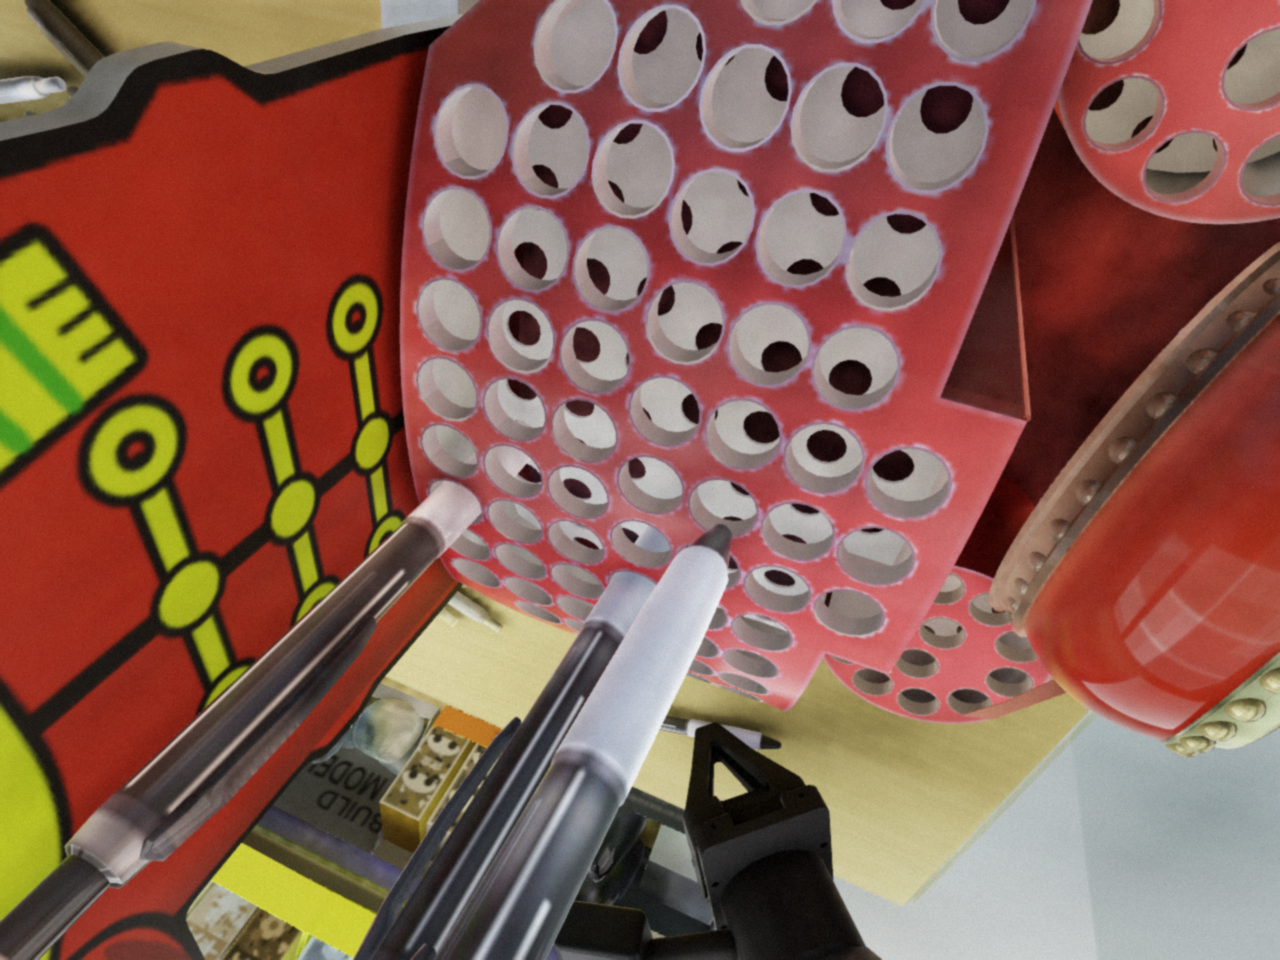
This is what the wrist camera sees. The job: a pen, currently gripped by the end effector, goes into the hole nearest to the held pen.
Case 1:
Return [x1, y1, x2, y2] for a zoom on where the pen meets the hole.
[600, 460, 810, 670]
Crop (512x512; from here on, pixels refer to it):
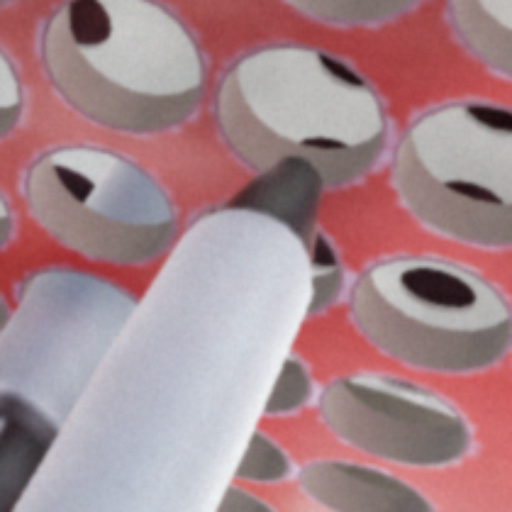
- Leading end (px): (300, 169)
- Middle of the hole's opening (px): (298, 117)
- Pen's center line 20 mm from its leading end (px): (213, 329)
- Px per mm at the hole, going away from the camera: 10.0
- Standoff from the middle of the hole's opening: 2.2 mm
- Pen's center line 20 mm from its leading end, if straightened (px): (225, 344)
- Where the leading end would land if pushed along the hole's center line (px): (307, 152)
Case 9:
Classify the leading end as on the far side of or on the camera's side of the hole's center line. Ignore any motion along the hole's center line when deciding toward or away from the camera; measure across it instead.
Far side
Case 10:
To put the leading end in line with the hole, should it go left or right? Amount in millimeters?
1.8 mm left
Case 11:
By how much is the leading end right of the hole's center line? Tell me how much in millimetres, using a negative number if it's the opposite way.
1.8
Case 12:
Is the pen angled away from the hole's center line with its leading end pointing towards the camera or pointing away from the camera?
Away
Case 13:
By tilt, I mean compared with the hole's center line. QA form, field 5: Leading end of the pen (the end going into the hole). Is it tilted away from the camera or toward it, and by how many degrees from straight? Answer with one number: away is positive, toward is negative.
2°
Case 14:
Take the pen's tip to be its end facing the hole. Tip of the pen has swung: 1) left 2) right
2
